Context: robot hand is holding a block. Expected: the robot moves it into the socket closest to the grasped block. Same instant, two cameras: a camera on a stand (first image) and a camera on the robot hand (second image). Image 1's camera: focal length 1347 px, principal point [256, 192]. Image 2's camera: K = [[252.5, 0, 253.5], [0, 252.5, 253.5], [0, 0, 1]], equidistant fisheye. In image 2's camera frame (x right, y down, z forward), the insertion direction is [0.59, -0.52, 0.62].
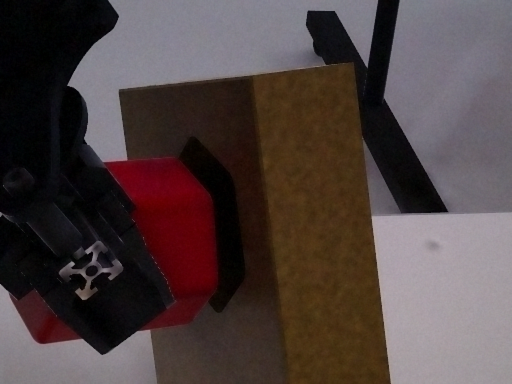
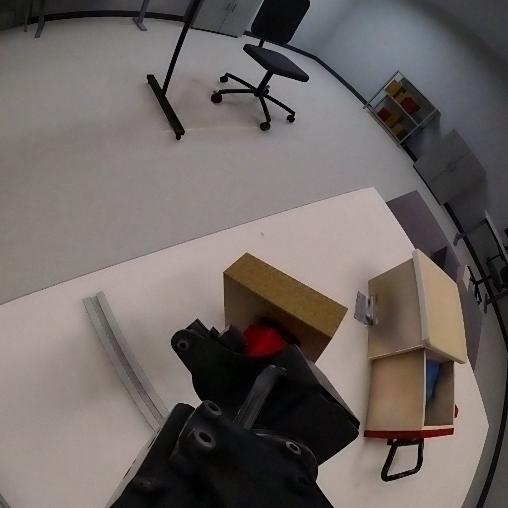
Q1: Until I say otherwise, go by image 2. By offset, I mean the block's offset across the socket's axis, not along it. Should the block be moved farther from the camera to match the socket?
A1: No
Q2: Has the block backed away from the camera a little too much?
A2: Yes
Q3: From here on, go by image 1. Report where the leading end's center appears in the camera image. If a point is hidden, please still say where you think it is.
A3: [186, 239]
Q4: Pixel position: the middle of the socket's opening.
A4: [205, 224]
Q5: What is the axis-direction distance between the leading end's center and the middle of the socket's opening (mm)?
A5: 5.7 mm
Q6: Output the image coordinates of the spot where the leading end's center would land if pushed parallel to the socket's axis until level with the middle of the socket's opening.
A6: [205, 236]
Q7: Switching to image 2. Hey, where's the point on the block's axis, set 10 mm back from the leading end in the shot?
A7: [262, 353]
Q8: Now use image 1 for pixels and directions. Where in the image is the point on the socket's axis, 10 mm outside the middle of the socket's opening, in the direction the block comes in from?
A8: [169, 230]
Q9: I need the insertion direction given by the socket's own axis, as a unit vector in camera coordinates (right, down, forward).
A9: [0.89, -0.15, 0.44]
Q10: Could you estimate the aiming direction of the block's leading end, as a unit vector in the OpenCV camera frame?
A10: [0.88, -0.08, 0.47]
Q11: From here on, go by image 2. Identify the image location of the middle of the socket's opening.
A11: [274, 337]
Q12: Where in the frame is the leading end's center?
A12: [269, 343]
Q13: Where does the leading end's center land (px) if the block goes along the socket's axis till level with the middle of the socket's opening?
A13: [273, 338]
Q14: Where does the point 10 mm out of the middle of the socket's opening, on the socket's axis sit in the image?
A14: [267, 346]
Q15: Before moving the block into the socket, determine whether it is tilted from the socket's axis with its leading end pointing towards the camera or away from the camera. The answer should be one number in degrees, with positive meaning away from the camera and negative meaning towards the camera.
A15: 5
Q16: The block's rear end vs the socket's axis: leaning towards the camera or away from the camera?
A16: Towards
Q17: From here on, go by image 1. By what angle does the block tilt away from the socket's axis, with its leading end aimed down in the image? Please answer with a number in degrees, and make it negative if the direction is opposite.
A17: 4
